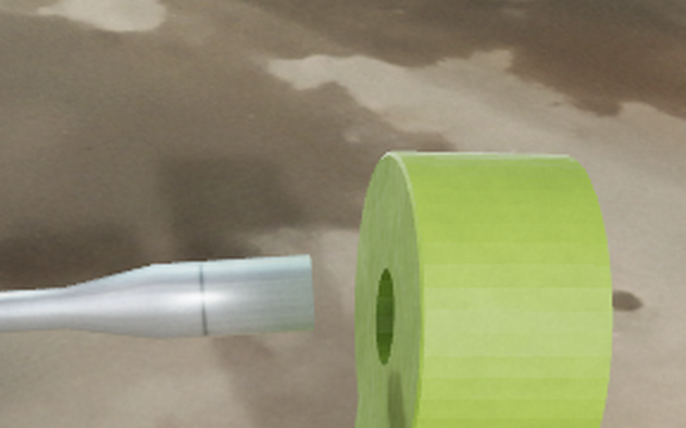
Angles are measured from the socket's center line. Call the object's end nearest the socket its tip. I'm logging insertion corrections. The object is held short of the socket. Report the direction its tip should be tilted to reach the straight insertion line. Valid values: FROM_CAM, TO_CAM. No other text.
FROM_CAM
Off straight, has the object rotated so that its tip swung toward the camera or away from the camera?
Toward the camera
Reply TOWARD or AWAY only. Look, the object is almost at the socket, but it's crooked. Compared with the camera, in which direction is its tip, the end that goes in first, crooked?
TOWARD
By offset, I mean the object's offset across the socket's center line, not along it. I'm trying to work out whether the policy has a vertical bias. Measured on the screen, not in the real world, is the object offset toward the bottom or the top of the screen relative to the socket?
Top
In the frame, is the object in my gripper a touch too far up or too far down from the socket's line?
up
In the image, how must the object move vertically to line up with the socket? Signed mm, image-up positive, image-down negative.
-5 mm
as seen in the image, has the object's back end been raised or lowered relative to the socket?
it's been lowered.
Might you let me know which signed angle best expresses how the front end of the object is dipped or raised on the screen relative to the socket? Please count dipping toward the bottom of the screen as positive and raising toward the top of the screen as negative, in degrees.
-5.2°
